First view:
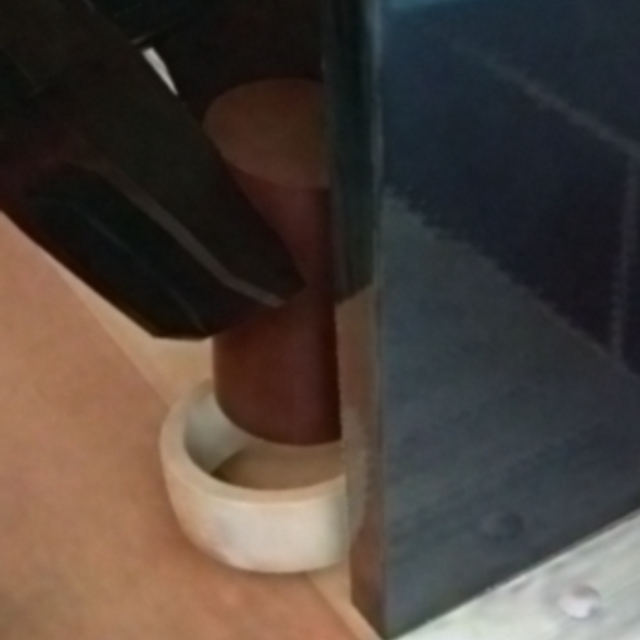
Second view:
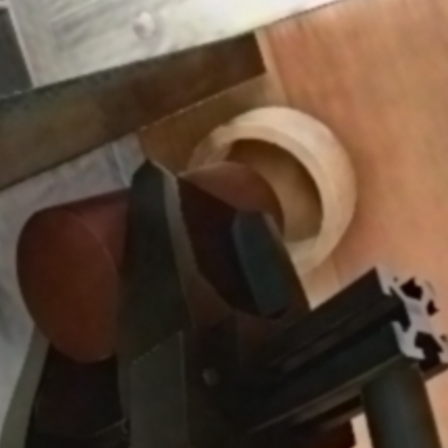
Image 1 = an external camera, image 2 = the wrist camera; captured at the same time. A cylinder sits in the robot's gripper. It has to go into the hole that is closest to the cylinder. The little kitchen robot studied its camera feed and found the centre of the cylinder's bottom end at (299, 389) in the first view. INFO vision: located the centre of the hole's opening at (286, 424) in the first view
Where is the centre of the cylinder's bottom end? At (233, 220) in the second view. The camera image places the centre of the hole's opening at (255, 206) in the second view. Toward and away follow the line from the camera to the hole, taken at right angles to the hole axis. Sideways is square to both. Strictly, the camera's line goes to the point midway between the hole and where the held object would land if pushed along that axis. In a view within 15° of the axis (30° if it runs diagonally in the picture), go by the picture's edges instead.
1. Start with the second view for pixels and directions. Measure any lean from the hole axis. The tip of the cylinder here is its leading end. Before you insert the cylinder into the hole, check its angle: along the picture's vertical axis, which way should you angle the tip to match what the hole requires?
Up
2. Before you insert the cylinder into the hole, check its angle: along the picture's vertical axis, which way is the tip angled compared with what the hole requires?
Down
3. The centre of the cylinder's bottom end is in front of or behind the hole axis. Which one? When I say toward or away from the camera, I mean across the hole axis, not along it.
Behind
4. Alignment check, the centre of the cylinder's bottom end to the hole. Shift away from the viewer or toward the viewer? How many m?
0.0032 m toward
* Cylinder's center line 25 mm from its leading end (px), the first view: (303, 274)
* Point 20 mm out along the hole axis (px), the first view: (271, 328)
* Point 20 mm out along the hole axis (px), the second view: (215, 242)
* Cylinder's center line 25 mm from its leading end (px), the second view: (163, 249)
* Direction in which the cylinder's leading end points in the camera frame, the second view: [0.67, -0.08, 0.73]
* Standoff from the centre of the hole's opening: 0.0059 m
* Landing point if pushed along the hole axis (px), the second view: (244, 210)
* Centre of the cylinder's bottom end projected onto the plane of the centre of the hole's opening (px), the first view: (303, 416)
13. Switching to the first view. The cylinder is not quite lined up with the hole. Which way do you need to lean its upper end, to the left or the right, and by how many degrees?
To the left, 7°
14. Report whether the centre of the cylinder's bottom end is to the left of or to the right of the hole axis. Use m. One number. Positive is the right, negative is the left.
+0.0029
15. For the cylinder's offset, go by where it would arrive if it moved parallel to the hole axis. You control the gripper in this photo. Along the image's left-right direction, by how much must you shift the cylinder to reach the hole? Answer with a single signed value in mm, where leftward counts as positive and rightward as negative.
+2.9 mm
